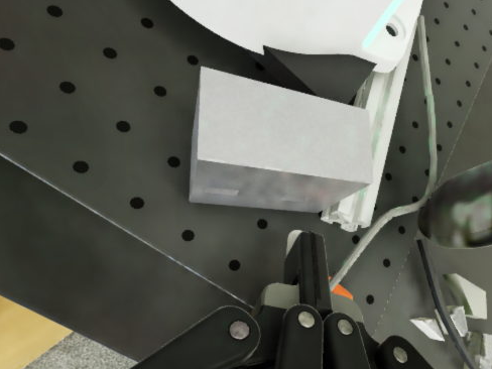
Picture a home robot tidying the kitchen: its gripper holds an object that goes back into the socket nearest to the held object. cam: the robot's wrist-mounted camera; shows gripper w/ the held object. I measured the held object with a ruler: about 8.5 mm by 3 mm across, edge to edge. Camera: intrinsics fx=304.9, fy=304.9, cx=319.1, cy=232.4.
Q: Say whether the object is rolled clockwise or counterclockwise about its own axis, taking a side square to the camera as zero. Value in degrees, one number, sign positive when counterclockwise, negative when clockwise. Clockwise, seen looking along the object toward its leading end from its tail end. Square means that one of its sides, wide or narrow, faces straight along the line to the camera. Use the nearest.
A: 3
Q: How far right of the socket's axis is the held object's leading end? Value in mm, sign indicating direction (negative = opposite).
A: 1.0
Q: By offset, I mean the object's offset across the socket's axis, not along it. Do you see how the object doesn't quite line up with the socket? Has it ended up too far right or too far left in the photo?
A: It's ended up too far right.
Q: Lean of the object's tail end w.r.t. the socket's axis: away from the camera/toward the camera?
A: toward
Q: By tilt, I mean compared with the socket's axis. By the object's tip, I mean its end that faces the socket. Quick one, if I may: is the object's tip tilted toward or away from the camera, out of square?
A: Away
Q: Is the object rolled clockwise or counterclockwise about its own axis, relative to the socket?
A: counterclockwise
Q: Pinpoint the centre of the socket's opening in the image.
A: (295, 199)
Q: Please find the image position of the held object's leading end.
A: (298, 231)
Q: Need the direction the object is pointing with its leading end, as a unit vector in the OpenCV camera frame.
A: [0.07, -0.94, 0.33]
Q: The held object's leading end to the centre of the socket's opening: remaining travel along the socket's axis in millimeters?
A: 15.6 mm
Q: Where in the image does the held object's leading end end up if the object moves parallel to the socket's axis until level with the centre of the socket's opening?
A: (297, 198)
